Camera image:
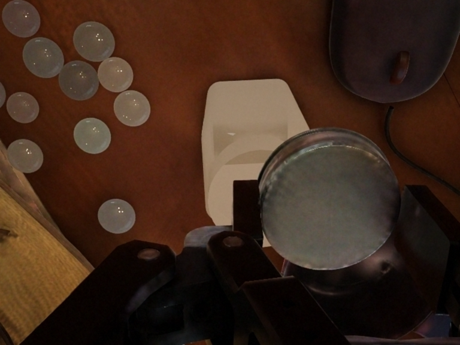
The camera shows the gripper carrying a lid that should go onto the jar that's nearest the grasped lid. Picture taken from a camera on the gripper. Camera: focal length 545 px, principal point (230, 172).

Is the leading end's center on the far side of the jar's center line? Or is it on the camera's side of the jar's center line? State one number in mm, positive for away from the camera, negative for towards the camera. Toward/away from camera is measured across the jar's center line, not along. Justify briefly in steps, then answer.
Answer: Leading end at (323, 193), jar at (260, 200)
Gap along the axis ≈ 18.6 mm
Pushed straight on, it lands at (314, 170)
Its miss has a component of 14.5 px towards the camera
Scale that way ≈ 2.59 px/mm
Offset = 14.5 / 2.59 = 5.6 mm
Answer: -5.6
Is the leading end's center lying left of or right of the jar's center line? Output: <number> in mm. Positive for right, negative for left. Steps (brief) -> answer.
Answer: Leading end at (323, 193), jar at (260, 200)
Gap along the axis ≈ 18.6 mm
Pushed straight on, it lands at (314, 170)
Its miss has a component of 59.5 px right
Scale that way ≈ 2.87 px/mm
Offset = 59.5 / 2.87 = 20.7 mm
Answer: 20.7
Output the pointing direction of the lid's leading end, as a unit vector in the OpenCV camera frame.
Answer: [-0.02, -0.40, 0.92]
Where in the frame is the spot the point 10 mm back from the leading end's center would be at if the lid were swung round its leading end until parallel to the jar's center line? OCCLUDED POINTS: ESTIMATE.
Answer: (329, 207)
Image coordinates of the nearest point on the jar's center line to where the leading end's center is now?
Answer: (264, 225)
